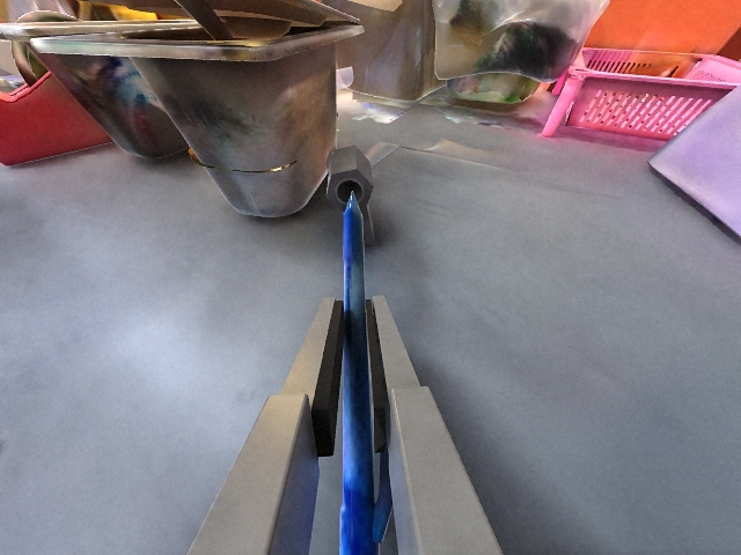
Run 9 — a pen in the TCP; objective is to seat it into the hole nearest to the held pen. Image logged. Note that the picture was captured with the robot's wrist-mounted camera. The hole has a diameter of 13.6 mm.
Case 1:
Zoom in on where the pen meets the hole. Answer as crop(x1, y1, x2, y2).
crop(300, 110, 420, 230)
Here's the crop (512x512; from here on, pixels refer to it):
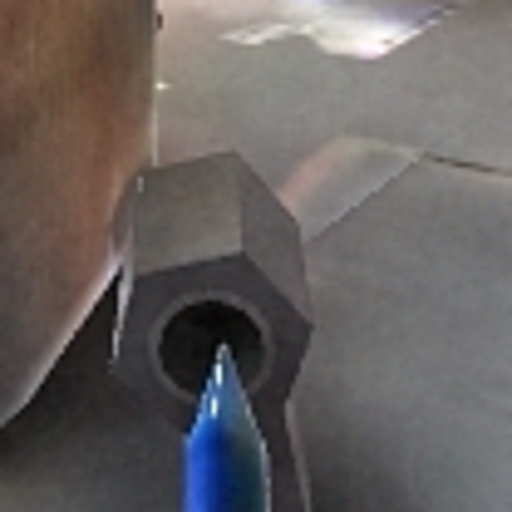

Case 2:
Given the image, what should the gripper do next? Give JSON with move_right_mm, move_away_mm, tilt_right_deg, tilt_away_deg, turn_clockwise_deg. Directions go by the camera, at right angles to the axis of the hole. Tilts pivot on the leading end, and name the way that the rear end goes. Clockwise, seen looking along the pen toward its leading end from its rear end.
{"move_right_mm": -1.5, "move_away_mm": 2.3, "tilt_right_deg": 0, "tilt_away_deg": -11, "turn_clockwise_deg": 0}
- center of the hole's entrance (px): [212, 352]
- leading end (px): [223, 346]
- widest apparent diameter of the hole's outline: 107 px
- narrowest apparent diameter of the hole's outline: 97 px
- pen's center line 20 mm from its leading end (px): [227, 462]
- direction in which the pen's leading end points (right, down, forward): [-0.06, -0.87, 0.49]
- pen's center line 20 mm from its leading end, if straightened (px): [227, 437]
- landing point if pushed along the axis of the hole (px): [223, 335]
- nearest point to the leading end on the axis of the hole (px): [212, 363]
